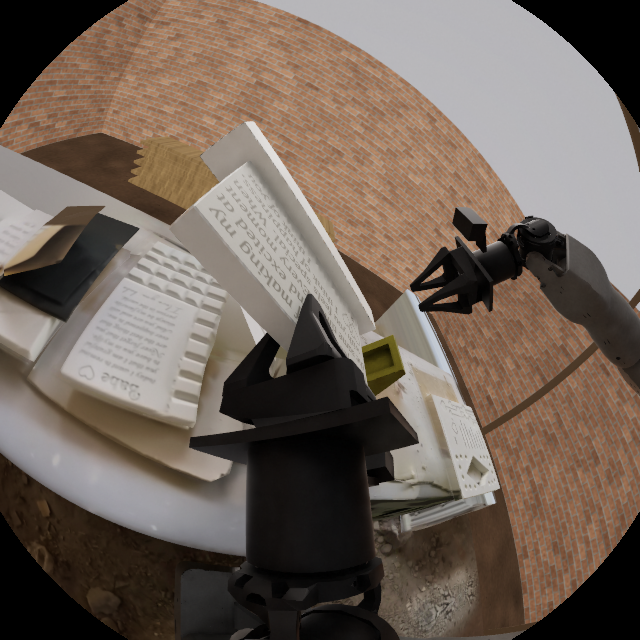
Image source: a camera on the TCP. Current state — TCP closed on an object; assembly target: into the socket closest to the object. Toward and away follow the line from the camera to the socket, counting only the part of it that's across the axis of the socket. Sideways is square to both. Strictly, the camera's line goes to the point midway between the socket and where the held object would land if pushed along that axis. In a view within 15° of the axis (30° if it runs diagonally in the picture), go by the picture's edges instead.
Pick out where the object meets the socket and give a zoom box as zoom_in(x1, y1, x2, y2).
zoom_in(240, 190, 470, 420)
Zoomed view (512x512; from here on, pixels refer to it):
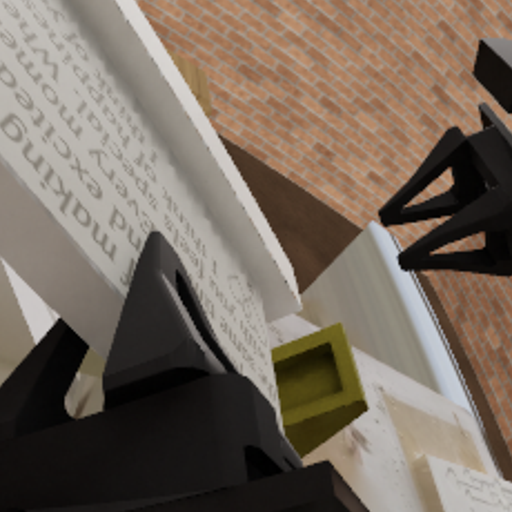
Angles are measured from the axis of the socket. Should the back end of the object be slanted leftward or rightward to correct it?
It should be slanted leftward.
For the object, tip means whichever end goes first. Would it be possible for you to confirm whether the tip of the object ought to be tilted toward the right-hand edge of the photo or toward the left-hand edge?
It ought to be tilted toward the right-hand edge.
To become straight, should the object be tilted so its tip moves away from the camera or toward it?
It should be tilted so its tip moves away from the camera.
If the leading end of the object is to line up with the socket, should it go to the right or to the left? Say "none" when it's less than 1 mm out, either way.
Left
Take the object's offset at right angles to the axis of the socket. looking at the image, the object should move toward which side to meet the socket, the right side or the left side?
the left side
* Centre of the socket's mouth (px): (301, 378)
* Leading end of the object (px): (260, 303)
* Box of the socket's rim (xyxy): [262, 341, 343, 416]
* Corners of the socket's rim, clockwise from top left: (262, 367), (330, 341), (343, 390), (271, 416)
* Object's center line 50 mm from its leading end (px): (223, 245)
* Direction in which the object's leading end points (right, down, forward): [0.48, 0.62, 0.62]
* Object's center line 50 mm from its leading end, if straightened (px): (222, 250)
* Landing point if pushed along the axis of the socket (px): (308, 369)
